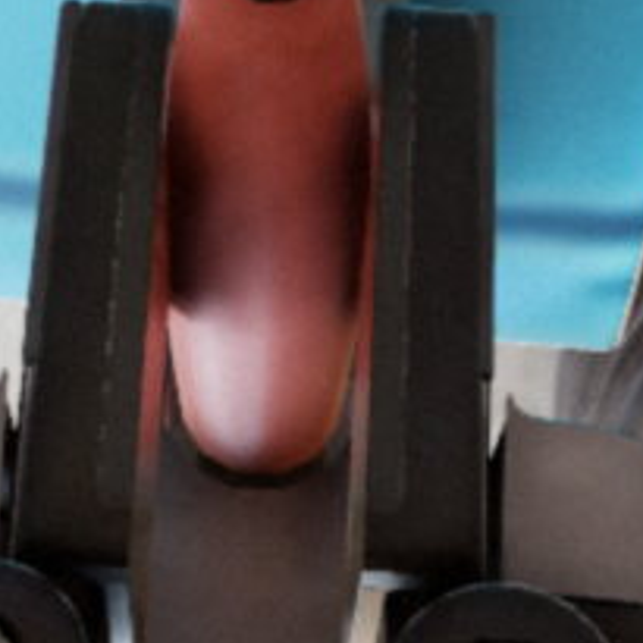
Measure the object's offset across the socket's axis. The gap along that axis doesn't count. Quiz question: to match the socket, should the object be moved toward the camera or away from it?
Away from it
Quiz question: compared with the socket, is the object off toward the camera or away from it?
Toward it
